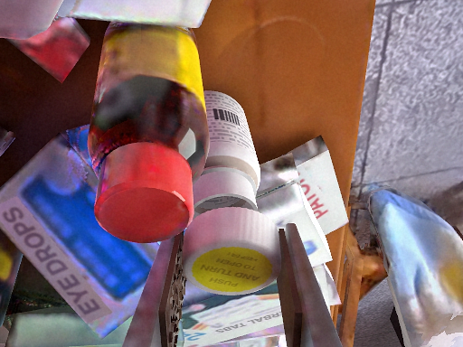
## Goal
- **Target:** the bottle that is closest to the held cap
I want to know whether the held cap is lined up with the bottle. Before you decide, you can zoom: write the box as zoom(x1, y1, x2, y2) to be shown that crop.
zoom(150, 140, 290, 280)
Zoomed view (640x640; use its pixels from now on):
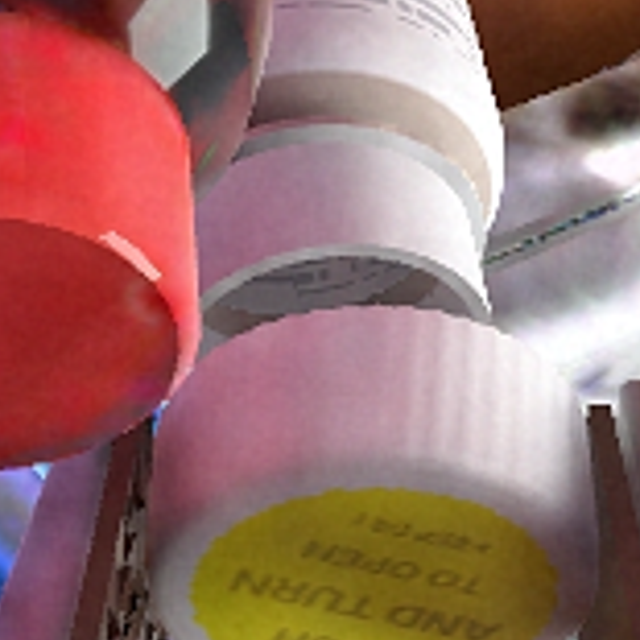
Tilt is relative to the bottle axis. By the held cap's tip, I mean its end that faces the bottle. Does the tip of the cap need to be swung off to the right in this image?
No.
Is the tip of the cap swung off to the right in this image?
Yes.
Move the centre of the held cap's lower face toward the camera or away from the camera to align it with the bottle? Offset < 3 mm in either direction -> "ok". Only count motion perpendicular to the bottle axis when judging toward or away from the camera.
ok
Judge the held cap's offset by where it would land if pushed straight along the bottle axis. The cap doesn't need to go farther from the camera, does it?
Yes, it does.
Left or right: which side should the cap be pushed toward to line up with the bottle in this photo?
left
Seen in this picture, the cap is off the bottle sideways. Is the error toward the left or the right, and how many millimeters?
Toward the right, 2.4 mm
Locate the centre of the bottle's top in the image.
[329, 361]
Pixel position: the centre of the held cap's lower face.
[371, 448]
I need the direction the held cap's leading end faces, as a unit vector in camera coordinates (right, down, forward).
[-0.01, -0.69, 0.72]
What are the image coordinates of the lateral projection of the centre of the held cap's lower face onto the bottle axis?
[346, 469]
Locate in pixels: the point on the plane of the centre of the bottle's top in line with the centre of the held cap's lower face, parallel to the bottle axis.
[352, 341]
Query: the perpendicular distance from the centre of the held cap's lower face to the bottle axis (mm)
3.3
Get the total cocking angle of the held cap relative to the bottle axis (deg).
7
